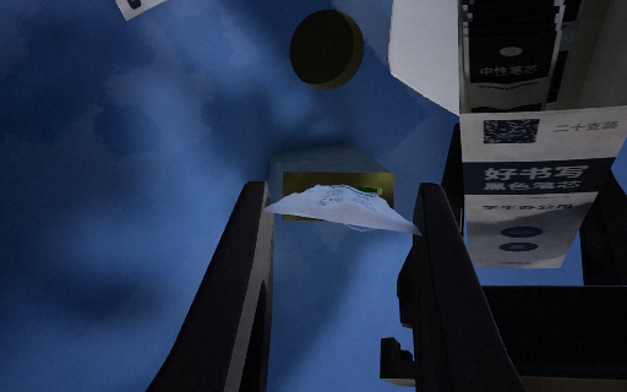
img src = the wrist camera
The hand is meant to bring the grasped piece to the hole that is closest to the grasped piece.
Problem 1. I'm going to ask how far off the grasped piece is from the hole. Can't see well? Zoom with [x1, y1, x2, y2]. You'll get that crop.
[270, 100, 410, 240]
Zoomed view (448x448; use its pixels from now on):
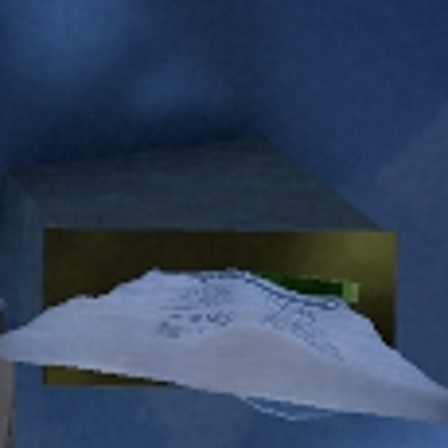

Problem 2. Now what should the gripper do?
It's lined up and straight, so slide it straight in.
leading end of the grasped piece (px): [249, 286]
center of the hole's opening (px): [252, 284]
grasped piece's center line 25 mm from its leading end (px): [249, 292]
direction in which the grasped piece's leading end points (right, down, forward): [0.06, -0.04, 1.00]

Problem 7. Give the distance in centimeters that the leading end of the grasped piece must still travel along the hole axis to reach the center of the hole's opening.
Hard to tell from nearly end-on: probably 1.20 to 4.30 cm. A side view would help.
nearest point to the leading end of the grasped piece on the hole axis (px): [254, 289]
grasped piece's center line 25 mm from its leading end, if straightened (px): [252, 292]
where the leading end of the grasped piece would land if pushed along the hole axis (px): [248, 282]
